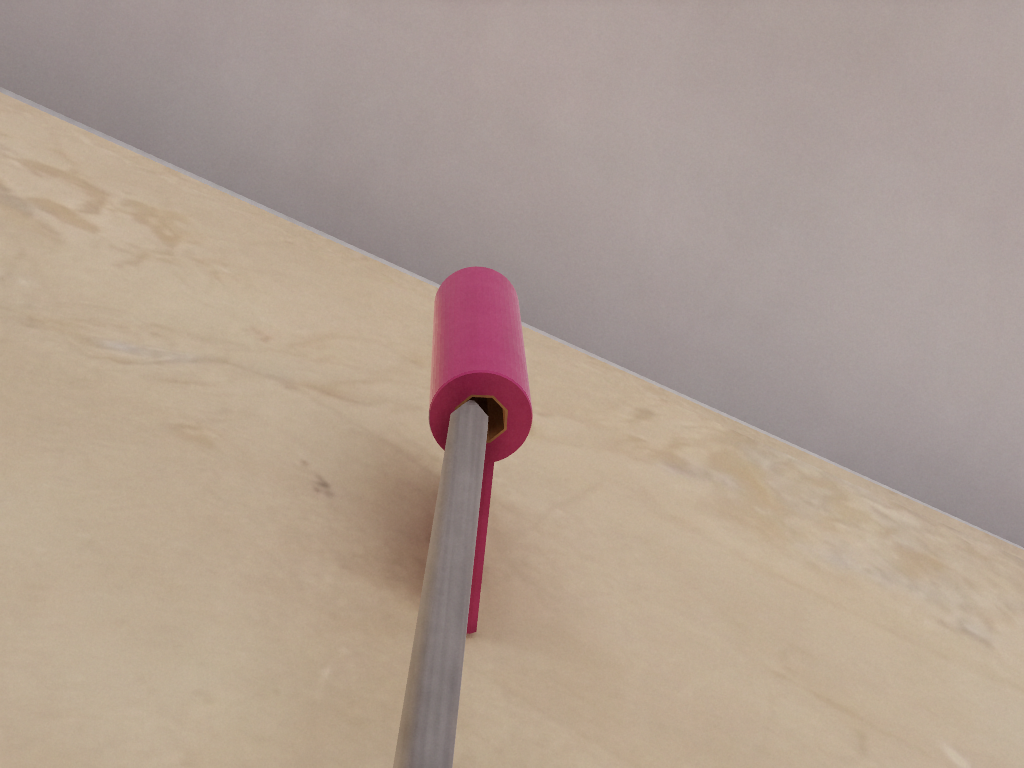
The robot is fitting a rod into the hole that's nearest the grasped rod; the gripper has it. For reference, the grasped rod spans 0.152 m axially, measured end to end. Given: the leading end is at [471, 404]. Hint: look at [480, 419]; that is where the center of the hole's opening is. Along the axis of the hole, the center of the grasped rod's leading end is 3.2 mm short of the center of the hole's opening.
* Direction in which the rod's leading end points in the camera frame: [0.03, -0.46, 0.89]
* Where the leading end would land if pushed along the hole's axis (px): [471, 395]

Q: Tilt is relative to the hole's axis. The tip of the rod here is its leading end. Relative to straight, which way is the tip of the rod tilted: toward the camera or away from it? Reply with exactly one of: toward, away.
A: toward

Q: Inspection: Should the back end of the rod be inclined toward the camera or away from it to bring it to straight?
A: The back end should be inclined 2° toward the camera.

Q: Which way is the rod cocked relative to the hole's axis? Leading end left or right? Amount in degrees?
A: Right, 4°

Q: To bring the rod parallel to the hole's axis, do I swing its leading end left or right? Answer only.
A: Left

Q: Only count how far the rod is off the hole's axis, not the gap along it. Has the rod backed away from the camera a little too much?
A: No

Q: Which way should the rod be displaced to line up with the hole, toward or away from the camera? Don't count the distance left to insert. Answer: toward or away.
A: away
